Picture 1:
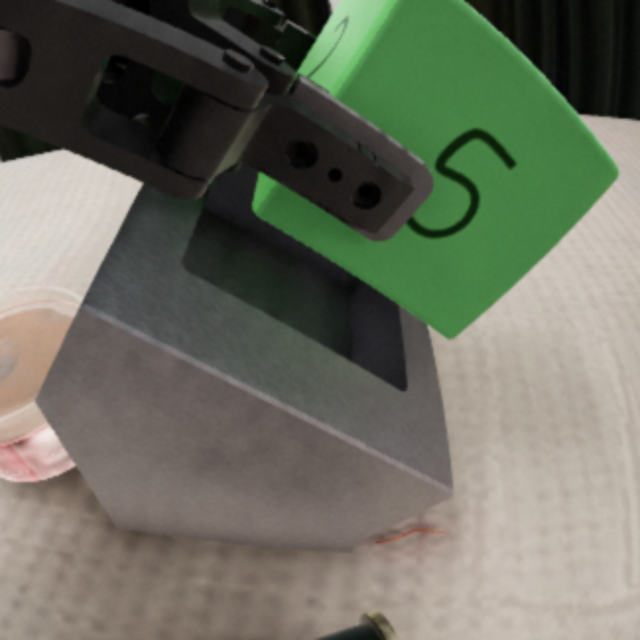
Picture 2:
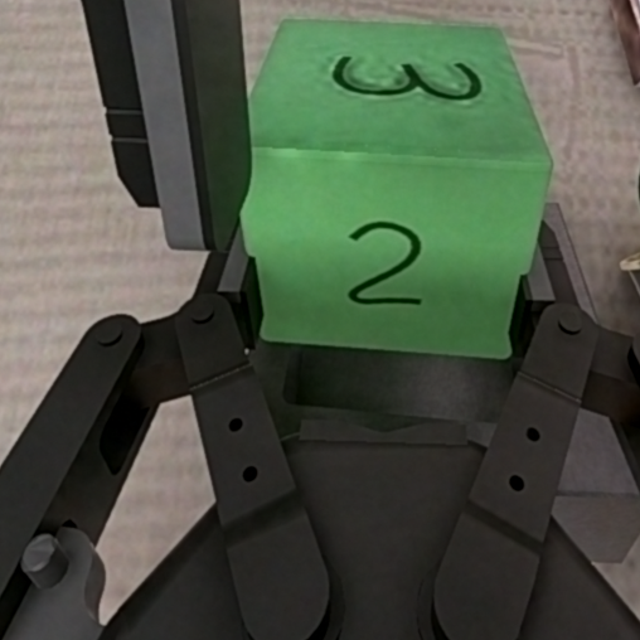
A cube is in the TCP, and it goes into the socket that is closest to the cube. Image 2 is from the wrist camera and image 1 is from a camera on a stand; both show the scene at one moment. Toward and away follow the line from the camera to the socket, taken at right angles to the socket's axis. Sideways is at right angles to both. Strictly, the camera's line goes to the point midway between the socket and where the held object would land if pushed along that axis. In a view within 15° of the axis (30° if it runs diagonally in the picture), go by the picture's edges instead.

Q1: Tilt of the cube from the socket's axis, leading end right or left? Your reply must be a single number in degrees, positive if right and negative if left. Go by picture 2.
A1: 0

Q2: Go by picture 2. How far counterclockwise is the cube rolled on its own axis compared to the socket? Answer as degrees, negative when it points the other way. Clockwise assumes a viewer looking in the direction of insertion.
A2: 1

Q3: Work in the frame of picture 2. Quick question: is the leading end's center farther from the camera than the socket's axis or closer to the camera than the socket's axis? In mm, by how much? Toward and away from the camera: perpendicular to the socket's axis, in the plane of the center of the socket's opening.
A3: 6.5 mm farther

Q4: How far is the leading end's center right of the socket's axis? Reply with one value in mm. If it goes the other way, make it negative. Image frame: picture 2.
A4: -8.5

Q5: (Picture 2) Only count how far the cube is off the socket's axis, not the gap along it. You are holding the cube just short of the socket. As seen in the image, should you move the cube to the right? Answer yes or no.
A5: Yes
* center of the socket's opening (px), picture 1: [312, 255]
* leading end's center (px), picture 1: [356, 216]
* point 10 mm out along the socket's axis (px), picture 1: [330, 232]
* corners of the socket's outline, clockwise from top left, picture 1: [217, 145], [387, 248], [416, 400], [181, 268]
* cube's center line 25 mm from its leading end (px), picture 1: [404, 157]
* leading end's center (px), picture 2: [384, 256]
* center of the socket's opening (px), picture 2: [408, 304]
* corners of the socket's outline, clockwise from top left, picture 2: [313, 220], [502, 225], [544, 425], [278, 415]
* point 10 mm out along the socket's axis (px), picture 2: [409, 284]
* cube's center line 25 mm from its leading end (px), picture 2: [386, 199]
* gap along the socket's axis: 15.7 mm
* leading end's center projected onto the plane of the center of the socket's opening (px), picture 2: [384, 288]
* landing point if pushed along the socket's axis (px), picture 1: [327, 250]
